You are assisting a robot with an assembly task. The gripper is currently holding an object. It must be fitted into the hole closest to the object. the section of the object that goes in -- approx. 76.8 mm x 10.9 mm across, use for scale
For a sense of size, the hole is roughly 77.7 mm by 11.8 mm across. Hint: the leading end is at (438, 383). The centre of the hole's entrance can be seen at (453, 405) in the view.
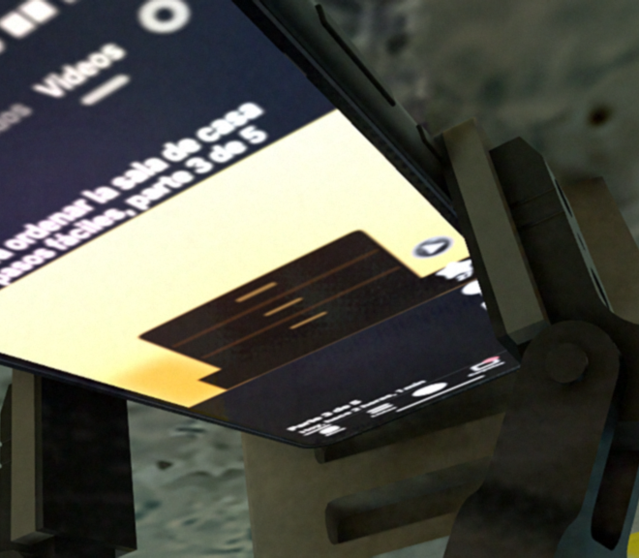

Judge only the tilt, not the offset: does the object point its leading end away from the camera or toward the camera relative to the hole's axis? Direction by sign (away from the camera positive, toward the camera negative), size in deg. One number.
+13
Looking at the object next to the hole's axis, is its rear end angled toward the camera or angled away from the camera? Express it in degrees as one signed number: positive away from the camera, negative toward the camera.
-13
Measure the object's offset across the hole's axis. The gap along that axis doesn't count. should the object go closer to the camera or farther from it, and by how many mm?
closer to the camera, 1.1 mm
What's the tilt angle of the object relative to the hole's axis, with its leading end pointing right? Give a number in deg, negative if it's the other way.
+16
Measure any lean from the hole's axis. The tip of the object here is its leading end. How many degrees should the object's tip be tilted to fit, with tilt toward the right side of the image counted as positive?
-16°
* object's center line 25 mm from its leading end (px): (399, 361)
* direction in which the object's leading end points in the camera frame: [0.43, 0.30, 0.85]
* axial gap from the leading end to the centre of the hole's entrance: 11.3 mm
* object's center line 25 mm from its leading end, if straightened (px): (420, 330)
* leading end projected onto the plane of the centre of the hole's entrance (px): (445, 404)
